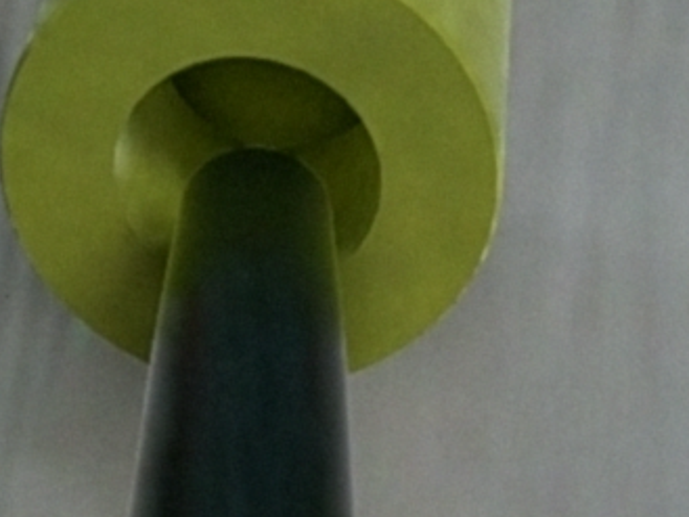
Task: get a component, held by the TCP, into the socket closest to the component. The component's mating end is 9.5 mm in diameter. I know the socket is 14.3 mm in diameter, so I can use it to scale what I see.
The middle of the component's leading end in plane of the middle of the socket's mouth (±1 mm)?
Yes
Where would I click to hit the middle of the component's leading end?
x=256, y=192
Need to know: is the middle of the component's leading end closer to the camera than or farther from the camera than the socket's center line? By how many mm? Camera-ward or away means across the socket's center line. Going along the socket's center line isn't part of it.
0 mm
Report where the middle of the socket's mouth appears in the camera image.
x=247, y=178
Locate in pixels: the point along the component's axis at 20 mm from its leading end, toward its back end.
x=246, y=421
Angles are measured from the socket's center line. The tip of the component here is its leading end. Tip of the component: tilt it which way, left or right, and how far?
5° to the right
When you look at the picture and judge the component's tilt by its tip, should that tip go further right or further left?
The tip should go further right.
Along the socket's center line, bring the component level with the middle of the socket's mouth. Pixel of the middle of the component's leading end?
x=256, y=189
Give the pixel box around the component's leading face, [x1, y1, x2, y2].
[183, 130, 328, 252]
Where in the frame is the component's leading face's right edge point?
x=326, y=205
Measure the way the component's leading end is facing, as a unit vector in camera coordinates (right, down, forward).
[0.02, -0.59, 0.81]
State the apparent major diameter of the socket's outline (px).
268 px
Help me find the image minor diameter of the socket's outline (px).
234 px
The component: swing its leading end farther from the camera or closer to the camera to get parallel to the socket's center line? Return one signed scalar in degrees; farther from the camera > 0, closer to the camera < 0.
+3
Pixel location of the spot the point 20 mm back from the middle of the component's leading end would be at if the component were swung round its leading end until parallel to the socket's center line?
x=211, y=398
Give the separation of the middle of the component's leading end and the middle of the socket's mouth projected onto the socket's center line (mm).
0 mm
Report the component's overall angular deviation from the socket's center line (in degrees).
6°
